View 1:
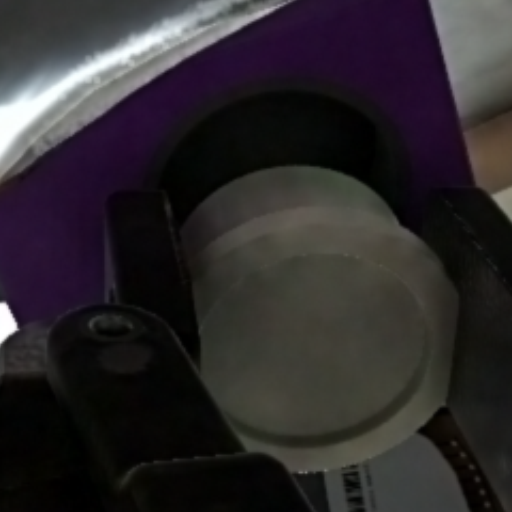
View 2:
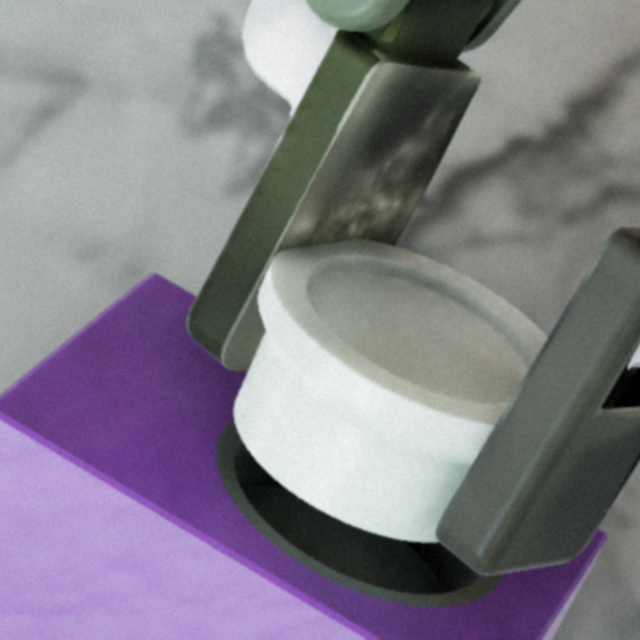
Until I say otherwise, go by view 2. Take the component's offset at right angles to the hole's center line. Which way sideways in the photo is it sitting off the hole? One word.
left

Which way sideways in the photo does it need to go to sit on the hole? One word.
right

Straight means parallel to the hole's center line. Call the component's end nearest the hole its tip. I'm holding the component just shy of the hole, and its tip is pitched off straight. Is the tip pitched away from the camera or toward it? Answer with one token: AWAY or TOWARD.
TOWARD

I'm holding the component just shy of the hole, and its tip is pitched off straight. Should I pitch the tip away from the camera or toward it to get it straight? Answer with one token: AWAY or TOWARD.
AWAY

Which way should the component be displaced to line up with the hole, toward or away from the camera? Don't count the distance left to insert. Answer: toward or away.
away

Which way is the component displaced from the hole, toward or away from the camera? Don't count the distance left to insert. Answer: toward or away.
toward
